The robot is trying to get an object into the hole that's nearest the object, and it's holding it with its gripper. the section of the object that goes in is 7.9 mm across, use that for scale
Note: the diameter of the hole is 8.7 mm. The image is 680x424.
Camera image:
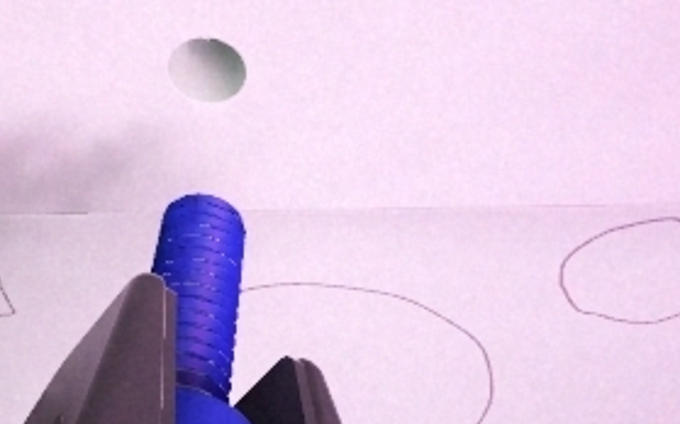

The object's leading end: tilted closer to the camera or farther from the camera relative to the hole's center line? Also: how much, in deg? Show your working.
If it were straight, the object would be seen about 47° from end-on
It's seen about 48° from end-on
Its tail end leans 48 - 47 = 1° farther from the camera, so its leading end points closer to the camera
Answer: closer, 1 deg
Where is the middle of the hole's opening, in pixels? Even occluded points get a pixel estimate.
[206, 72]
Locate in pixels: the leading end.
[204, 223]
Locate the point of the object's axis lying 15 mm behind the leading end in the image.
[181, 366]
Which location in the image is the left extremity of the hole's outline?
[168, 65]
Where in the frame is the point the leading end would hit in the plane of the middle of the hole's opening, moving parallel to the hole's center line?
[225, 95]
